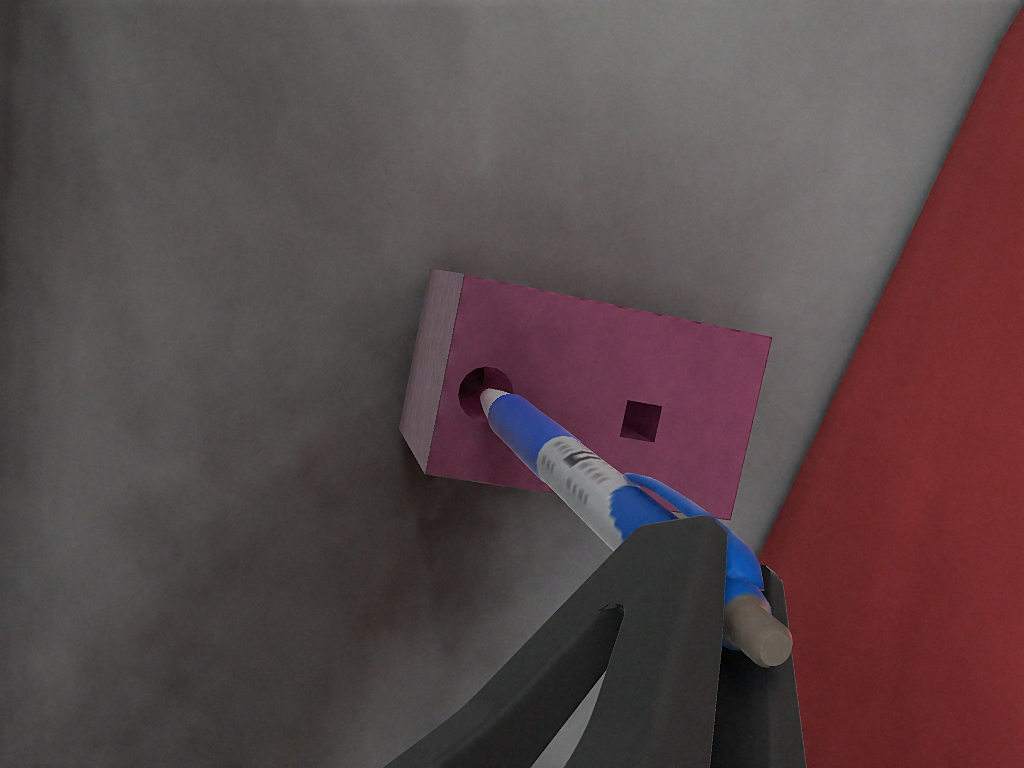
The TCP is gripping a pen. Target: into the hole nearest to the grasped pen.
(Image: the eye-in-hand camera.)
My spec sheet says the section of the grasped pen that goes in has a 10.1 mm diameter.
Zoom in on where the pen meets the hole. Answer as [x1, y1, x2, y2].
[420, 350, 530, 460]
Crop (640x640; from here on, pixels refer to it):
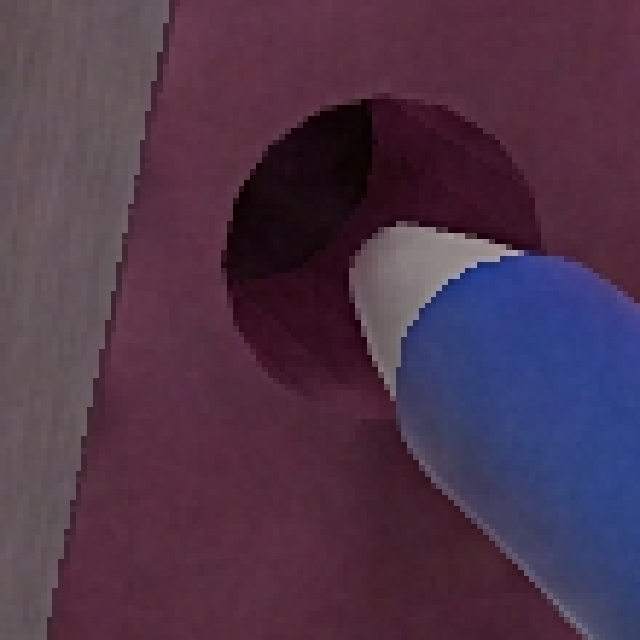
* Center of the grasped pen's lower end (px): (398, 274)
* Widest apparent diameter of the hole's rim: 329 px
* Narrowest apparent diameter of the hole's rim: 312 px
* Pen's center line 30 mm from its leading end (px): (582, 431)
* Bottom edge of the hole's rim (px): (384, 420)
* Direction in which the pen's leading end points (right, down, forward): [-0.25, -0.18, 0.95]

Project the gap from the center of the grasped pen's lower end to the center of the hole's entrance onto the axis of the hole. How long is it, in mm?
Hard to tell from nearly end-on: roughly 0 to 13 mm. A side view would help.
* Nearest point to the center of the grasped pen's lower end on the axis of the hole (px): (399, 270)
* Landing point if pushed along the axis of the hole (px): (382, 261)

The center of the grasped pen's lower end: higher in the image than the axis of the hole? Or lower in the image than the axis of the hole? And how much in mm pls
Lower, 0.1 mm

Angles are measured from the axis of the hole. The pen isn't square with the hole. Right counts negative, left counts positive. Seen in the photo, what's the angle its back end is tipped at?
-2°

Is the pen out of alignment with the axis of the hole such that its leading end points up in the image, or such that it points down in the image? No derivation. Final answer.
Up

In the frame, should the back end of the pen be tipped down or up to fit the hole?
up
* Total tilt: 3°
